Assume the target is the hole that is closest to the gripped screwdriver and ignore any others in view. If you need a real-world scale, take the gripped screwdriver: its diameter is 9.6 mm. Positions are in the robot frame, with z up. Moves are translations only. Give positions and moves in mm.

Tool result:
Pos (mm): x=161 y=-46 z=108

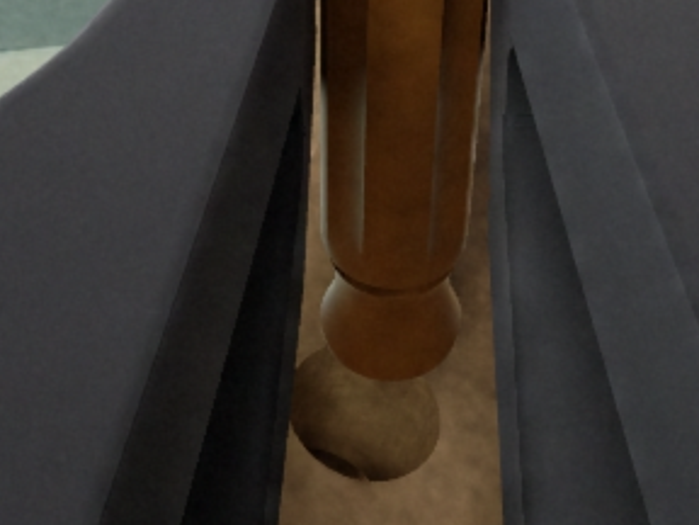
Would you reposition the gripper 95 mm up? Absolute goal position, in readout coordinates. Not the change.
x=161 y=-46 z=203
